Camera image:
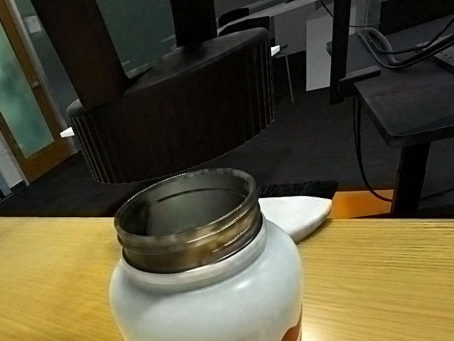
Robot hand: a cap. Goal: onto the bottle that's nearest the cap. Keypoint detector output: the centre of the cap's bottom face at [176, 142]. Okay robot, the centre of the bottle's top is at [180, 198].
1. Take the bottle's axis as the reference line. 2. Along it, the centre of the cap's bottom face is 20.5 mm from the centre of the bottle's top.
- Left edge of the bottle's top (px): [113, 218]
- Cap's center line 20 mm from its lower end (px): [161, 80]
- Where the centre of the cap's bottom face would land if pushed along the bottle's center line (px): [188, 194]
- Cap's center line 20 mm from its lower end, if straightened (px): [162, 79]
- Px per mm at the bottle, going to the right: 2.5
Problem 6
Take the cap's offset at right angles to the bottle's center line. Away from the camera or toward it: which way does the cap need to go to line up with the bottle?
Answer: toward
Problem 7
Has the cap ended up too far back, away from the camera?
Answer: Yes
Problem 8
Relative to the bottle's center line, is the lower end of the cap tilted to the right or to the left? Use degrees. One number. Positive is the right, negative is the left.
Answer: 1
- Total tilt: 1 deg
